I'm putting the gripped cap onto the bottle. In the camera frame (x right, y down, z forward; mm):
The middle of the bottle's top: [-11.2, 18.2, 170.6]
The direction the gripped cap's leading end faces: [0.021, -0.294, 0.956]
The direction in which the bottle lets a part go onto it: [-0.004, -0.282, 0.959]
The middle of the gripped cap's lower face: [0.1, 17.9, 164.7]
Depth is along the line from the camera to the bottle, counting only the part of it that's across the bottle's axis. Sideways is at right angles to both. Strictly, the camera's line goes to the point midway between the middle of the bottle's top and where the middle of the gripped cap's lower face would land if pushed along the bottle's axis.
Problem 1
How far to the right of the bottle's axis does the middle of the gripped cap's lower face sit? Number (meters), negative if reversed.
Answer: 0.0112

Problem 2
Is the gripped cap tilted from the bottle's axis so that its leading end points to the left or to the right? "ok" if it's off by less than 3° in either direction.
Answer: ok

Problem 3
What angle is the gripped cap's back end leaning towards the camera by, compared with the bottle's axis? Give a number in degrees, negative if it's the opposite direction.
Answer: -1

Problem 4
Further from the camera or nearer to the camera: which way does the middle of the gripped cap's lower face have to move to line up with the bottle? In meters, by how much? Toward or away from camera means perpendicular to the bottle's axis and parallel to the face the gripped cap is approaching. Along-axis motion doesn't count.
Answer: 0.0027 m further
